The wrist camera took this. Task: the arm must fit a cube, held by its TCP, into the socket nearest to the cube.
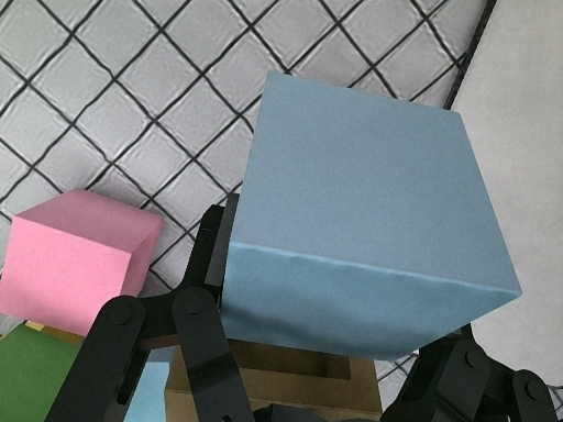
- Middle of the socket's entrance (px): [280, 306]
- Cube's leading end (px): [310, 270]
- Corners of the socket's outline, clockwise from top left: [226, 248], [337, 266], [351, 381], [201, 363]
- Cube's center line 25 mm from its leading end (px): [326, 242]
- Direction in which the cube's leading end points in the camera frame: [-0.18, 0.58, 0.79]
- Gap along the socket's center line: 53.2 mm
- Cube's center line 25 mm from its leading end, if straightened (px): [326, 231]
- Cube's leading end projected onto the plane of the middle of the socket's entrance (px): [287, 331]
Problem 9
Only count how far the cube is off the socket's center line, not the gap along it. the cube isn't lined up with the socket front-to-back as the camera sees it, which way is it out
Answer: forward, toward the camera
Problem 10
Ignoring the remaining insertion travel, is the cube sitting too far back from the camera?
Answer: No.
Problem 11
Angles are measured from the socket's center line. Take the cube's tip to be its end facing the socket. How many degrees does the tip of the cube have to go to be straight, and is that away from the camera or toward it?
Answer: 12°, toward the camera
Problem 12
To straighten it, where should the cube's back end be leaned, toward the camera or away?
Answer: It should be leaned away from the camera.
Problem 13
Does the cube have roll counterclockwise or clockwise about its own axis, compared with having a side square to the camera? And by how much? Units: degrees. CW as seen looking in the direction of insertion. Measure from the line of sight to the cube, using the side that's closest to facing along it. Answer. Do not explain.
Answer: 23° counterclockwise
